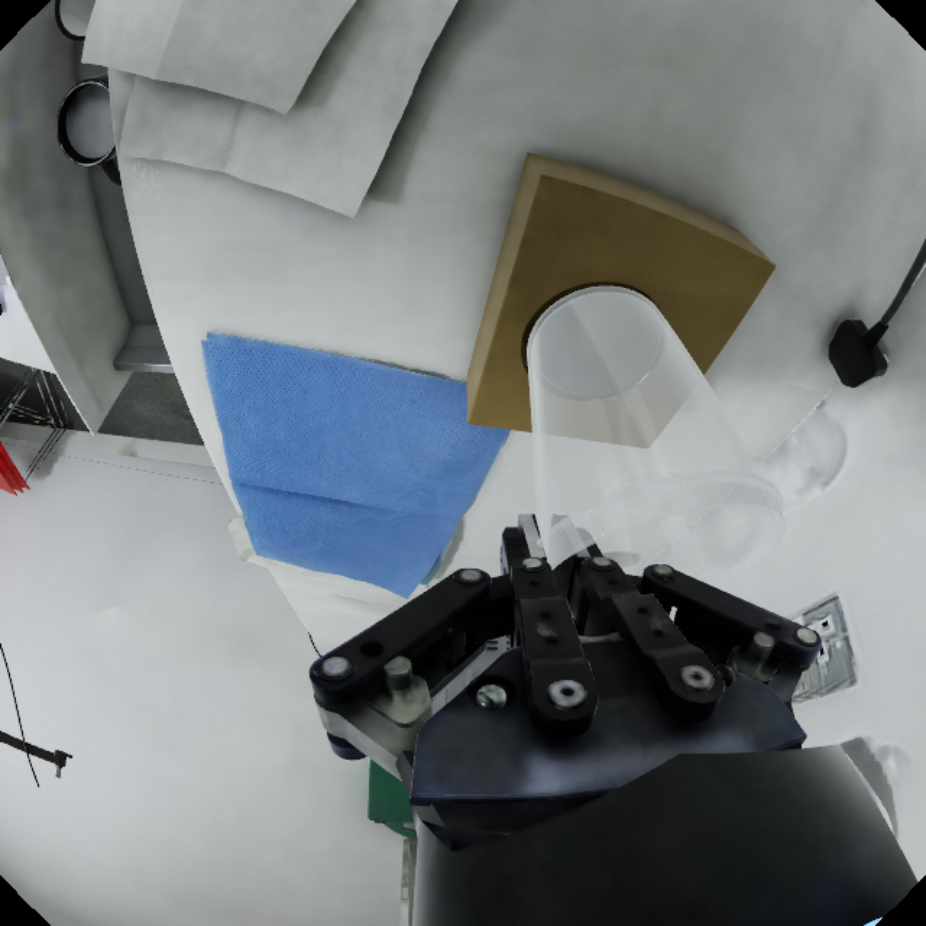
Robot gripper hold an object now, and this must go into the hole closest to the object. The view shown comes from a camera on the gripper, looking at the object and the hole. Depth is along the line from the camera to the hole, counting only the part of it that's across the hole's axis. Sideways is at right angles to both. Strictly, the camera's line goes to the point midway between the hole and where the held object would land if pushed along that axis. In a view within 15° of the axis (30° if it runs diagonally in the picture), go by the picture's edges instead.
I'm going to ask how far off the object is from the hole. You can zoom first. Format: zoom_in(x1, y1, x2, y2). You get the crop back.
zoom_in(360, 170, 820, 630)
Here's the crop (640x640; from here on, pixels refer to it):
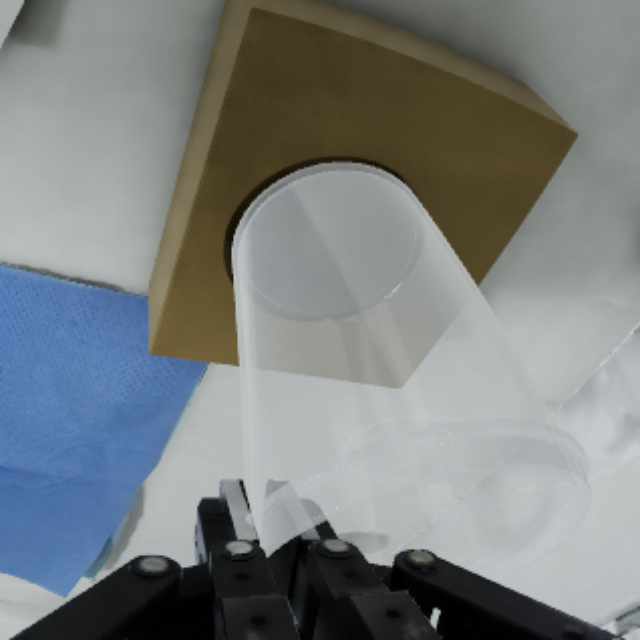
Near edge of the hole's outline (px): (296, 163)
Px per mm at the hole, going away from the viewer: 1.9
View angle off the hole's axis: 41°
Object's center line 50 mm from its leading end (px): (362, 339)
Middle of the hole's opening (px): (328, 247)

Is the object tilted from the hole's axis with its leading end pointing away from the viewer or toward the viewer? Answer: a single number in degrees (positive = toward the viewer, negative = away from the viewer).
0
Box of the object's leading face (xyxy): [231, 160, 424, 318]
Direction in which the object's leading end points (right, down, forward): [0.00, -0.80, 0.60]
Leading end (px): (330, 247)
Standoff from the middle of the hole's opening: 1 mm
